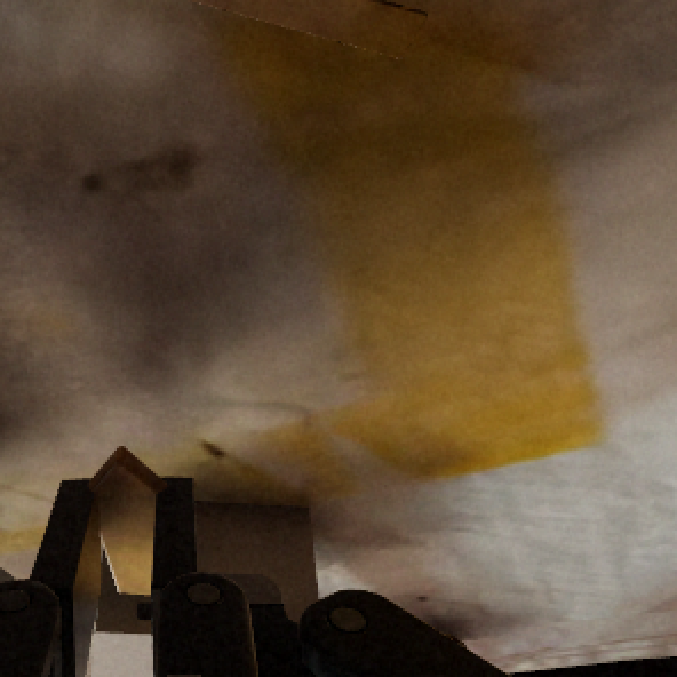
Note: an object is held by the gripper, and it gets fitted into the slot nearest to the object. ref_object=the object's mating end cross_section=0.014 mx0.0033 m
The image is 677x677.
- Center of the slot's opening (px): (166, 612)
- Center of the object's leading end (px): (146, 588)
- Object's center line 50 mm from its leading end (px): (130, 508)
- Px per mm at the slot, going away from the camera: 4.2
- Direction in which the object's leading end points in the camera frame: [0.02, 0.65, 0.76]
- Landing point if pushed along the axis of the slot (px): (142, 612)
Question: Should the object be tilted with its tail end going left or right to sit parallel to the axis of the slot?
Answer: Right
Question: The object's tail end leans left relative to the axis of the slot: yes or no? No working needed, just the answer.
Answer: Yes
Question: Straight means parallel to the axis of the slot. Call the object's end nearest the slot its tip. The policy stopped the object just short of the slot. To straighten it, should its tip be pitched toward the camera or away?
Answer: Its tip should be pitched toward the camera.
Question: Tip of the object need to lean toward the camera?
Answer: Yes
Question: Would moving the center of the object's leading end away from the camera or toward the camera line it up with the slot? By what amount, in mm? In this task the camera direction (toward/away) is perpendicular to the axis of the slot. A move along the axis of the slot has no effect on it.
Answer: Away, 1.2 mm
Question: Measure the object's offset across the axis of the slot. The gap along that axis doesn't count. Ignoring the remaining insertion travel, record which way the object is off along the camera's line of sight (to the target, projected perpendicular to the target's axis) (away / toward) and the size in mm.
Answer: Toward, 1.2 mm
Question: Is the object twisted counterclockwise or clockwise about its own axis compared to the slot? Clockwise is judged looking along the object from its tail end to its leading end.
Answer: Clockwise
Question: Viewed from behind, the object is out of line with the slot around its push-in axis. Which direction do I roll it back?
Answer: Counterclockwise
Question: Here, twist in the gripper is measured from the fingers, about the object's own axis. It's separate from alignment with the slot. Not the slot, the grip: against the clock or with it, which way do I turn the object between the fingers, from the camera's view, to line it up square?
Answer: against
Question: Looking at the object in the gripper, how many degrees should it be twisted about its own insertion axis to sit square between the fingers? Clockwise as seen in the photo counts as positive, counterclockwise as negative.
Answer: -6°
